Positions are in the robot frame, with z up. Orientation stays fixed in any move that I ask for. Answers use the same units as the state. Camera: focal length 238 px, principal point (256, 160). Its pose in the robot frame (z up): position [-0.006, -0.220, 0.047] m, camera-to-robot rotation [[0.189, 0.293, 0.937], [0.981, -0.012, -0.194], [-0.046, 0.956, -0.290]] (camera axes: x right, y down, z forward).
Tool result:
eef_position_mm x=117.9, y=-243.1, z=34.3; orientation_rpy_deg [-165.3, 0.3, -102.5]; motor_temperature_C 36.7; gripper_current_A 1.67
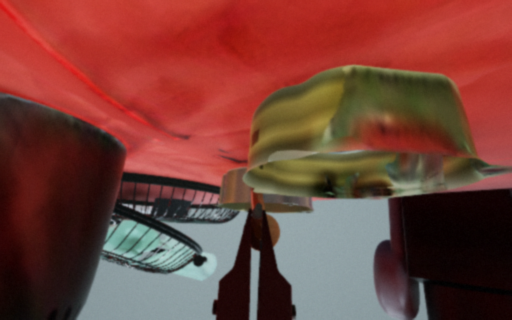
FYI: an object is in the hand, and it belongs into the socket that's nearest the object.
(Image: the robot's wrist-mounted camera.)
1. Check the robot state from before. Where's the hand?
x=117.9, y=-243.1, z=34.3
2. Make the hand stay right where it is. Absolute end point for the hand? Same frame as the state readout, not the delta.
x=117.9, y=-243.1, z=34.3
